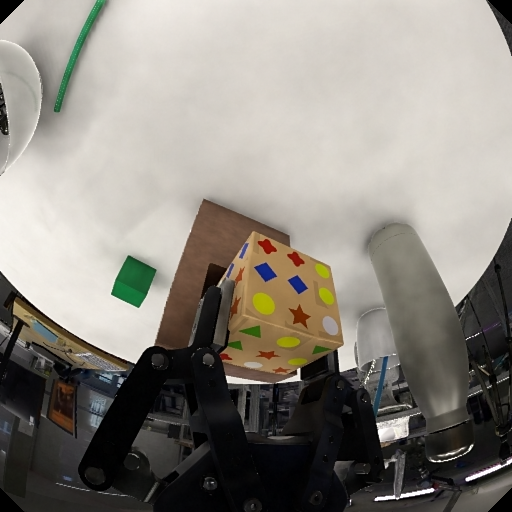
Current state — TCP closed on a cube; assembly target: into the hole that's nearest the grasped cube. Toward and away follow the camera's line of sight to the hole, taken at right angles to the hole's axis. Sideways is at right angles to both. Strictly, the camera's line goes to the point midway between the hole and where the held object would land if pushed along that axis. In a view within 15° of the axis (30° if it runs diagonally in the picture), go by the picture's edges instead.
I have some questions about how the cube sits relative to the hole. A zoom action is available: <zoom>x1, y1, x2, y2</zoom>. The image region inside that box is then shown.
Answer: <zoom>70, 190, 370, 490</zoom>
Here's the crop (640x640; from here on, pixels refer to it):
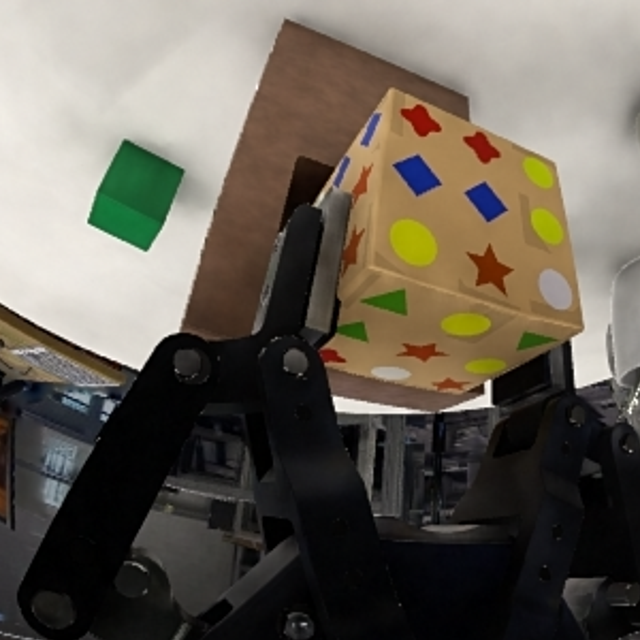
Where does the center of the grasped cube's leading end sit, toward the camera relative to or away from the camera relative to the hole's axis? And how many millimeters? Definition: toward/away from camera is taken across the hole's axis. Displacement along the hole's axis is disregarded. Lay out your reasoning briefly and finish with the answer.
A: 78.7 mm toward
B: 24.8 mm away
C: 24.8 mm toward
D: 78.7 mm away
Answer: Leading end at x=381, y=299, hole at x=358, y=240
Gap along the axis ≈ 19.9 mm
Pushed straight in, it lands at x=355, y=320
Its miss has a component of 58.6 px toward the camera
Scale that way ≈ 2.36 px/mm
Offset = 58.6 / 2.36 = 24.8 mm
Answer: C
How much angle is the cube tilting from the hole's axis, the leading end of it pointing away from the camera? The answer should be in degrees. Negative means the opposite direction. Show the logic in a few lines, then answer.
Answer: If it were straight, the cube would be seen about 35° from end-on
It's seen about 36° from end-on
Its back end leans 36 - 35 = 1° away from the camera, so its leading end points toward the camera
Answer: -1
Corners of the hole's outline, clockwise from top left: x=295, y=153, x=430, y=201, x=428, y=333, x=265, y=290
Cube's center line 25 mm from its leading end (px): x=422, y=262
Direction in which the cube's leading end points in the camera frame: [-0.46, 0.62, 0.63]
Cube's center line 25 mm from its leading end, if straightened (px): x=422, y=265
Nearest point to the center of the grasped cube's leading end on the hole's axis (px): x=382, y=214
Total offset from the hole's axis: 31.4 mm
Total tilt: 2 deg
